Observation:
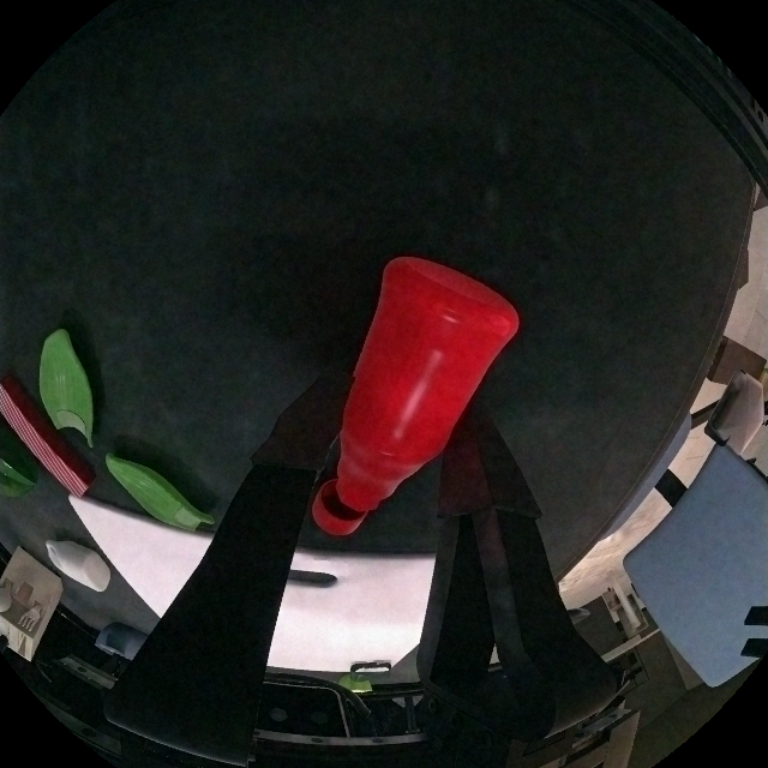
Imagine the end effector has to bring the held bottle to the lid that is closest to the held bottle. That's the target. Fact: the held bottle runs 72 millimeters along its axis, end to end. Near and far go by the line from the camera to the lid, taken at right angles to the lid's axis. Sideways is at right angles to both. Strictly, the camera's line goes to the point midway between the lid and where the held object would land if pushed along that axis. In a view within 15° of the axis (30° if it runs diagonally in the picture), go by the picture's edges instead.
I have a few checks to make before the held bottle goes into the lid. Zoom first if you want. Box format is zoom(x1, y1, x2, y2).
zoom(240, 350, 510, 620)
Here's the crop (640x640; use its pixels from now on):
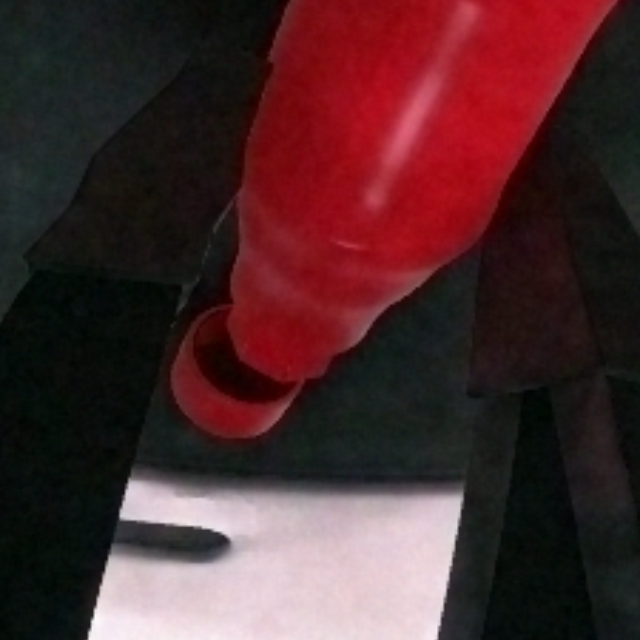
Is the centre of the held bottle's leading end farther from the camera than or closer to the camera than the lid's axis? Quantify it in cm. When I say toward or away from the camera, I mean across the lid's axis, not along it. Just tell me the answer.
closer, 0.74 cm
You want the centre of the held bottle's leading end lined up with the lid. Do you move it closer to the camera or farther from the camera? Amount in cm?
farther, 0.74 cm
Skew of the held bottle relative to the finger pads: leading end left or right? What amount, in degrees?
left, 1°
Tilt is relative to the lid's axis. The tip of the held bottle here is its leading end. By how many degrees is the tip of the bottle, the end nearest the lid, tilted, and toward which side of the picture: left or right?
3° to the right
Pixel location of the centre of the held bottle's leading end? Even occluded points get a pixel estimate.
[282, 335]
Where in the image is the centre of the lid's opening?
[247, 353]
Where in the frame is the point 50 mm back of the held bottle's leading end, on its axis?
[427, 35]
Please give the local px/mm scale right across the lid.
6.2
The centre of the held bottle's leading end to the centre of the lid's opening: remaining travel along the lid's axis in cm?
1.78 cm
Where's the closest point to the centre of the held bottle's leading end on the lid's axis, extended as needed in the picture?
[284, 290]
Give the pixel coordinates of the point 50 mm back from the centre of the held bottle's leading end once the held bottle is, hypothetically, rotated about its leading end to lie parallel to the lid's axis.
[454, 50]
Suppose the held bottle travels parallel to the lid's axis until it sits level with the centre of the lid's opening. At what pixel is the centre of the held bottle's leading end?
[244, 395]
